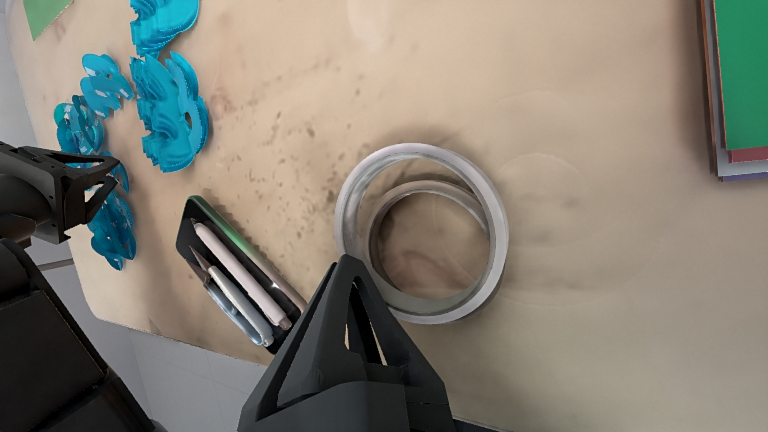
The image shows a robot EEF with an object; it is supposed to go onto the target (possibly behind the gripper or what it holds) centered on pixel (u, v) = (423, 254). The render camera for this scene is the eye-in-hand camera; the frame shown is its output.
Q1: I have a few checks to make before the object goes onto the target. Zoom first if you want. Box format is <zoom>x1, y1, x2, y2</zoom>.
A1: <zoom>230, 50, 590, 410</zoom>
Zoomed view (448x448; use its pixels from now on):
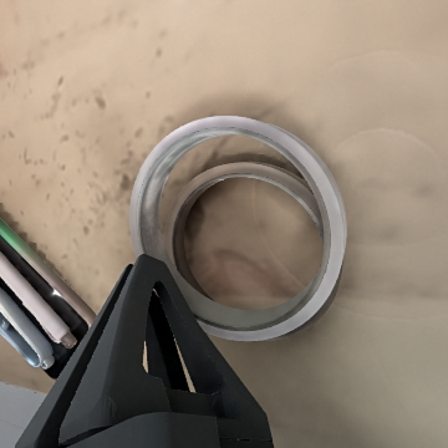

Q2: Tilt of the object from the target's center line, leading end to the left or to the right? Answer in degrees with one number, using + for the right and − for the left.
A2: 0

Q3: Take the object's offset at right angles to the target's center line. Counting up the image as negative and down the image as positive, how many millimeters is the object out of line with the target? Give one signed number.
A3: -15.5 mm

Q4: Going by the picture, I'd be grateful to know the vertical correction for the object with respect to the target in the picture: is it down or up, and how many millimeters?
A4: Down, 15.5 mm

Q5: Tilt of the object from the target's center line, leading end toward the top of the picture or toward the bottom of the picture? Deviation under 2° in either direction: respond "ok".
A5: ok

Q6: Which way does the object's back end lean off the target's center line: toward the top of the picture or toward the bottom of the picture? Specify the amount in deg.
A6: 1° up
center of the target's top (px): [241, 254]
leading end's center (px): [233, 225]
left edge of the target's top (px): [163, 241]
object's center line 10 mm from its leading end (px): [224, 229]
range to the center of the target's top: 15.6 cm
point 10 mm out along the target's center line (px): [233, 261]
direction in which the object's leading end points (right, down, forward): [0.48, -0.15, 0.87]
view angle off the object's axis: 24°
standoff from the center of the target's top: 5.8 mm
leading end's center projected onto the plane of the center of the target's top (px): [237, 222]
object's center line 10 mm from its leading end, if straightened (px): [224, 230]
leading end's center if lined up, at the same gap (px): [237, 258]
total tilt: 1°
